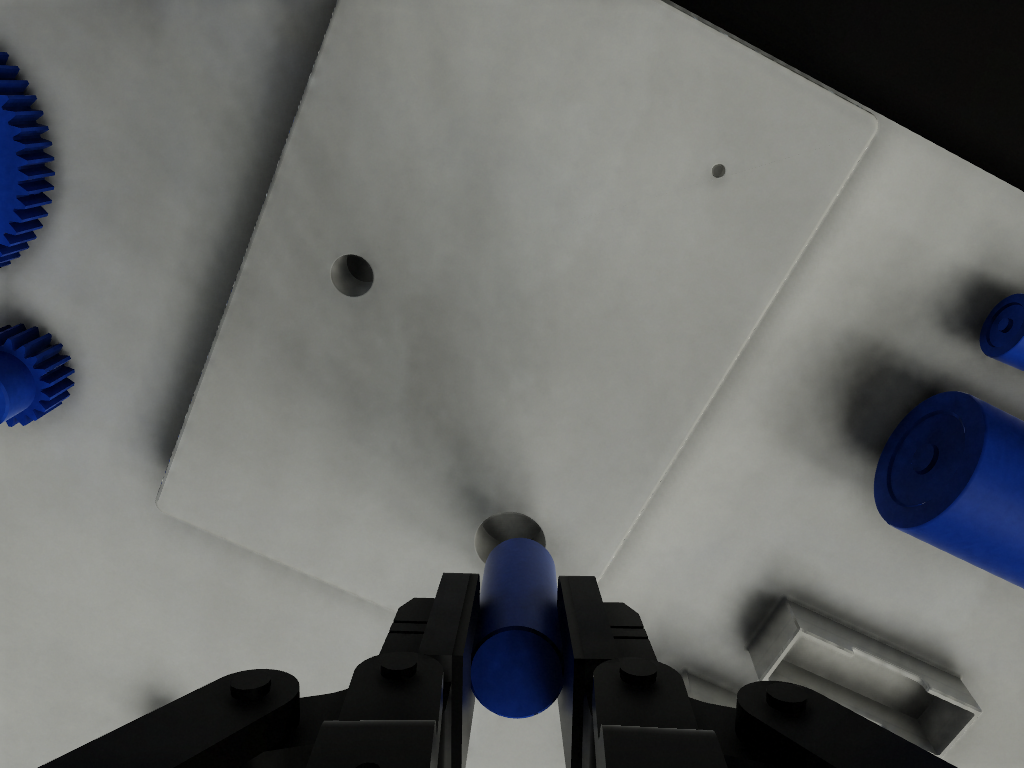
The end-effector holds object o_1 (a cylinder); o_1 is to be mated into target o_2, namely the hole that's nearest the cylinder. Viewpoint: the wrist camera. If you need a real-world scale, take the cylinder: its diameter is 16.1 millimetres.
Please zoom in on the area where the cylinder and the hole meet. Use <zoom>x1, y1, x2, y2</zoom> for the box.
<zoom>300, 358, 710, 768</zoom>
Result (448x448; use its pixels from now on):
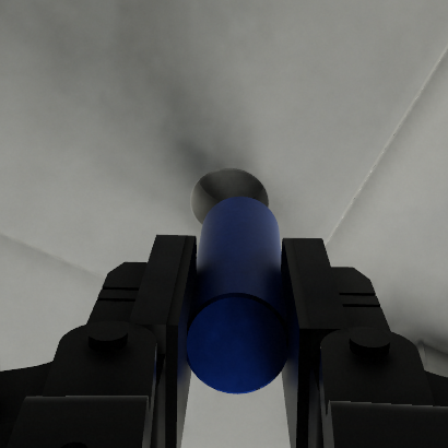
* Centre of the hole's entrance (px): (229, 202)
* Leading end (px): (240, 233)
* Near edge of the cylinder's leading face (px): (243, 195)
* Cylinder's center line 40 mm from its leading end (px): (237, 318)
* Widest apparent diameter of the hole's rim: 77 px
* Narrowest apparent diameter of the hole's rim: 66 px
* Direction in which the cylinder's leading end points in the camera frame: [0.02, -0.11, 0.99]
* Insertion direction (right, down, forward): [0.05, -0.34, 0.94]
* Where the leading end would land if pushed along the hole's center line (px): (242, 203)
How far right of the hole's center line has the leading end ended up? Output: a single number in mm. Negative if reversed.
3
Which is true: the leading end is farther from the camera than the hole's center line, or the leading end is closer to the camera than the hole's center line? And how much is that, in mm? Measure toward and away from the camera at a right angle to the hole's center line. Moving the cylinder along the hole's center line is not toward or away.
0 mm
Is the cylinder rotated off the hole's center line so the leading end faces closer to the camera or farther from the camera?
Farther
